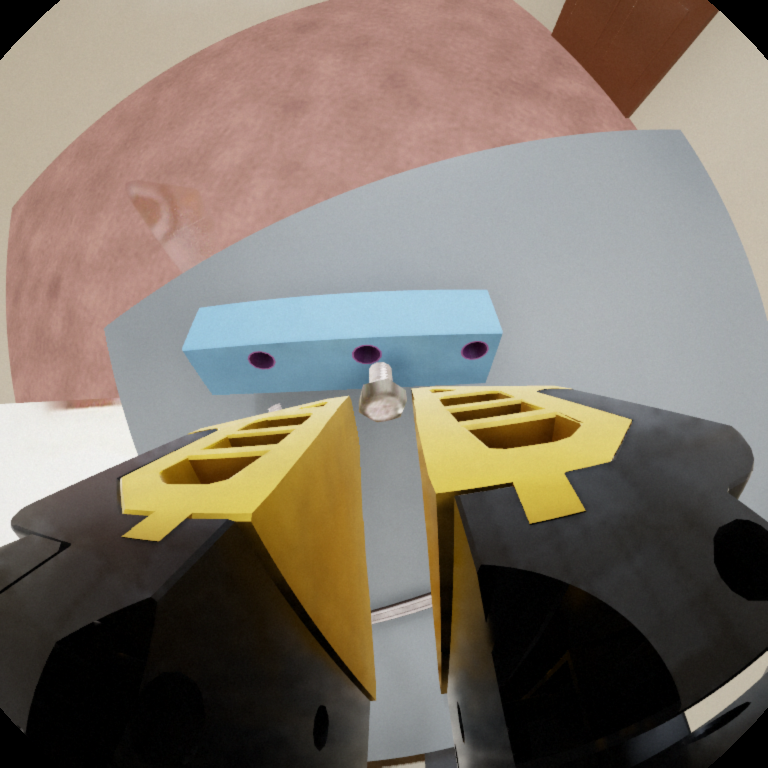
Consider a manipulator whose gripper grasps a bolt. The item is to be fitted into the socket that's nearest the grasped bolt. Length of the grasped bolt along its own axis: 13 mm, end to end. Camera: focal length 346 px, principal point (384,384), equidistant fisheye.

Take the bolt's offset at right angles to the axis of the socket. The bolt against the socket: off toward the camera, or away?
away
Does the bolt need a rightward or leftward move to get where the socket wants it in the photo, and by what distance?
Leftward, 3.3 mm
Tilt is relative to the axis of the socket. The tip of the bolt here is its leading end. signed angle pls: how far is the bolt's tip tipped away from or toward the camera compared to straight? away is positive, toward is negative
+10°
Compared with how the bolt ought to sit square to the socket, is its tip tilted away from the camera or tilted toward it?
Away from the camera
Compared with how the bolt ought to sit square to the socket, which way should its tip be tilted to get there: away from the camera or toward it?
Toward it
